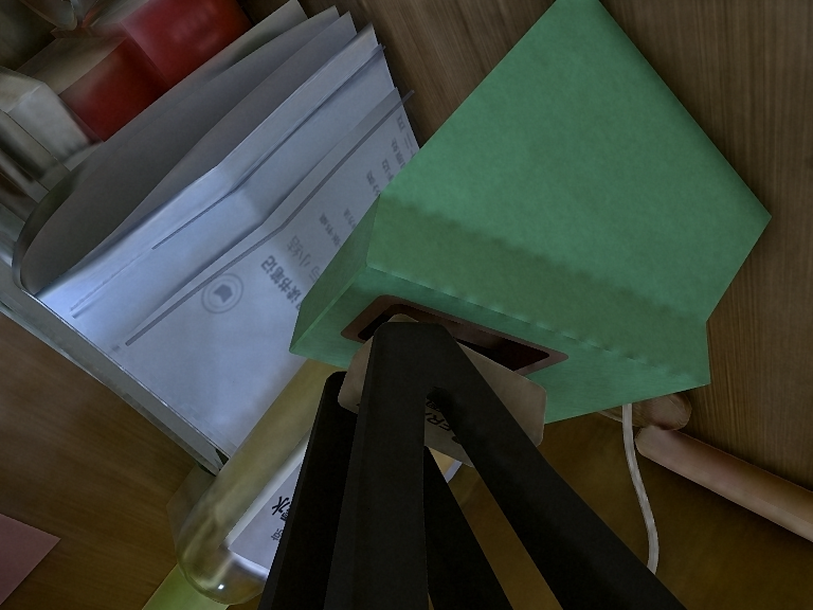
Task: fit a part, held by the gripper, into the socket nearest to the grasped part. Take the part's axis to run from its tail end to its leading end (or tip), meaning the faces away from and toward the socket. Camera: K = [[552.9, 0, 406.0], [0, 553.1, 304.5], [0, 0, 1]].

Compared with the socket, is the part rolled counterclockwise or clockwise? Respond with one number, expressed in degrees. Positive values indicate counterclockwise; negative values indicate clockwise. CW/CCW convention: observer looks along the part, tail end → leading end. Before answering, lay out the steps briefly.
Across its leading end, its midline runs from (373, 332) to (517, 405)
Matched to the socket, that would run from (372, 333) to (518, 405)
So it's rolled about 1° clockwise
So: -1
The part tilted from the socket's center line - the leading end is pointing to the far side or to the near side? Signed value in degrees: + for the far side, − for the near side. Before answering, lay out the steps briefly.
Leading end at (447, 370)
10 mm back along its center line: (438, 409)
If it were straight, that would be at (442, 413)
The difference has a component of 2.5 px to the near side
At about 1.2 px/mm, that's 2.5 / 1.2 = 2.1 mm
Its tail end leans asin(2.1 / 10) = 12° that way, so its leading end points to the far side
So: +12
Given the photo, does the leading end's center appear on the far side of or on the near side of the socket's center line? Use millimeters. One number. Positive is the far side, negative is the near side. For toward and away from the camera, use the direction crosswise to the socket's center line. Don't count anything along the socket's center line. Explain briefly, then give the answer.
Leading end at (447, 370), socket at (450, 345)
Gap along the axis ≈ 7.2 mm
Pushed straight in, it lands at (451, 341)
Its miss has a component of 4.7 px to the near side
Scale that way ≈ 1.59 px/mm
Offset = 4.7 / 1.59 = 3.0 mm
So: -3.0
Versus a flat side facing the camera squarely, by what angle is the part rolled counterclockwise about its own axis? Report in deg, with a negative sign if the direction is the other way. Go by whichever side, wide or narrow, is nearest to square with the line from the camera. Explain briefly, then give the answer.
Across its leading end, its midline runs from (373, 332) to (517, 405)
Square to the camera, that would run from (365, 350) to (533, 391)
So it's rolled about 25° clockwise
So: -25
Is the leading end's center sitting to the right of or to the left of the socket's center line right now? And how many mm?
Right, 0.1 mm
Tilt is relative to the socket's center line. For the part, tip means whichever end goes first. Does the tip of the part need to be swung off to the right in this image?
No.
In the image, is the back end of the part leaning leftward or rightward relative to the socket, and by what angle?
Leftward, 5°
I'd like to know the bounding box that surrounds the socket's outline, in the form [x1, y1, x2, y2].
[354, 301, 554, 379]
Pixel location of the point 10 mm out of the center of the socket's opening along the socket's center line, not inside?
(445, 386)
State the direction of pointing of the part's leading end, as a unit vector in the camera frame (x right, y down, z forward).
[0.24, -0.77, 0.59]
